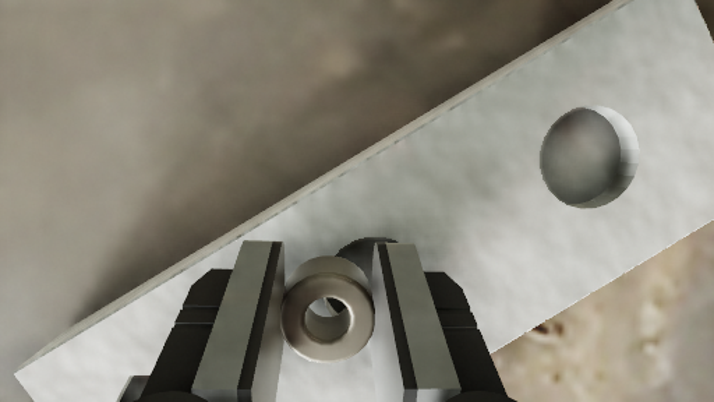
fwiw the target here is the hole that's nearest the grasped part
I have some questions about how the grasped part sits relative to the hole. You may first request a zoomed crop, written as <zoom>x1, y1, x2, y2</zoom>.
<zoom>120, 32, 490, 402</zoom>
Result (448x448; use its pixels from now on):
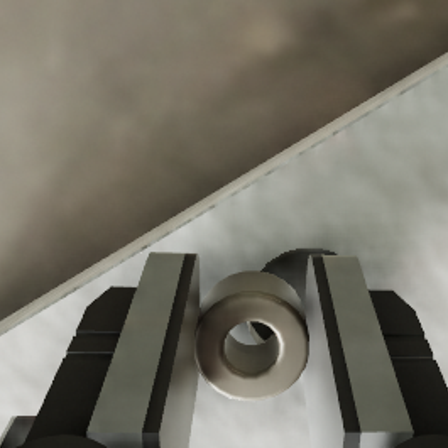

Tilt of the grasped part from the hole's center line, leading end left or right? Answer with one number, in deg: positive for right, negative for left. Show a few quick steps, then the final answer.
Leading end at [252, 320]
10 mm back along its center line: [251, 346]
If it were straight, that would be at [253, 341]
The difference has a component of 2.6 px left
At about 6.98 px/mm, that's 2.6 / 6.98 = 0.4 mm
Its tail end leans asin(0.4 / 10) = 2° that way, so its leading end points right
Final answer: 2

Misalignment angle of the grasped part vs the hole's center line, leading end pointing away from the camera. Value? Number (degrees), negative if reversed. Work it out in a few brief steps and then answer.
If it were straight, the grasped part would be seen about 18° from end-on
It's seen about 22° from end-on
Its tail end leans 22 - 18 = 4° away from the camera, so its leading end points toward the camera
Final answer: -4
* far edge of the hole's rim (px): [320, 367]
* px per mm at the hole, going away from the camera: 5.9
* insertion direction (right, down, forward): [-0.07, -0.13, 0.99]
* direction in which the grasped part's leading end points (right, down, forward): [-0.05, -0.21, 0.98]
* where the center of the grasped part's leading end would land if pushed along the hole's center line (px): [251, 316]
